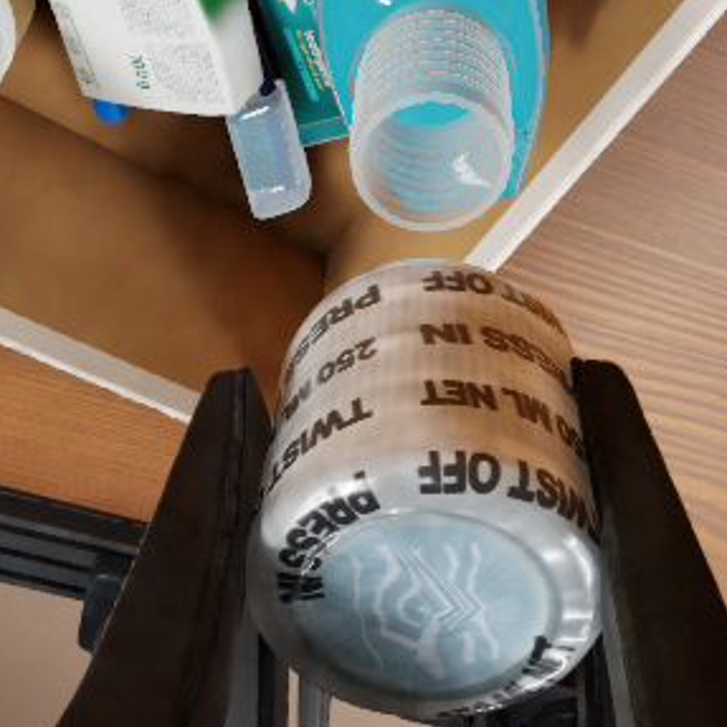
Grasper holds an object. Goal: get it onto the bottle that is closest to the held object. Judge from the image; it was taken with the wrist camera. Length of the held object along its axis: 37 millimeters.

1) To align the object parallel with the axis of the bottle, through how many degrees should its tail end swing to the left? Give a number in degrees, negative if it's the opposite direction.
-0.2

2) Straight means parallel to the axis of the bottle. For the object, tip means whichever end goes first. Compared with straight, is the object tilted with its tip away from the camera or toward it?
It's tilted with its tip away from the camera.

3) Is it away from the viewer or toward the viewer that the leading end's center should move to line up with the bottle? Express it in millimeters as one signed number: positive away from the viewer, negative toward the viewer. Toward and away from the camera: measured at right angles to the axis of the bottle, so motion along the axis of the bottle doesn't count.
3.2

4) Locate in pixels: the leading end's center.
[427, 376]

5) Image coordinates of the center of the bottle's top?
[430, 166]

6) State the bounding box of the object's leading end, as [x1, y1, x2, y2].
[292, 252, 568, 483]

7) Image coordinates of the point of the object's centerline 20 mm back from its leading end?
[425, 487]

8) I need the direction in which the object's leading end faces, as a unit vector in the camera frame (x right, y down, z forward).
[0.10, -0.59, 0.80]

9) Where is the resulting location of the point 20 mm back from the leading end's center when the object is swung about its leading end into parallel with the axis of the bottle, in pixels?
[425, 516]

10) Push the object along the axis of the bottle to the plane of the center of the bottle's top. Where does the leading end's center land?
[431, 147]
